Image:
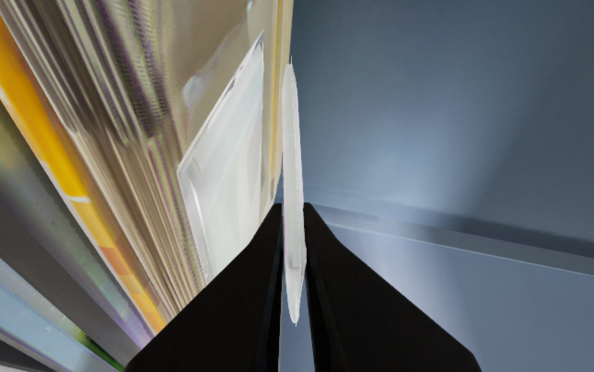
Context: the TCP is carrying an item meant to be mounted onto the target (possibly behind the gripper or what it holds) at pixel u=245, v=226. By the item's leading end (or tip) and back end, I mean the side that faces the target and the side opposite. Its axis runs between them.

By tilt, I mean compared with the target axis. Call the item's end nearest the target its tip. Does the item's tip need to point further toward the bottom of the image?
No

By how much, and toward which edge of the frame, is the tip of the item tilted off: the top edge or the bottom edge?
13° toward the bottom edge

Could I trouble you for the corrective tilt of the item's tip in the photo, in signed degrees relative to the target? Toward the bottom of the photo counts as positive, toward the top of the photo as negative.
-13°

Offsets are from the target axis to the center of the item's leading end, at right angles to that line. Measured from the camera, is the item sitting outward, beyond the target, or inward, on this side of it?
Outward

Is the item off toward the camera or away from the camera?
away from the camera
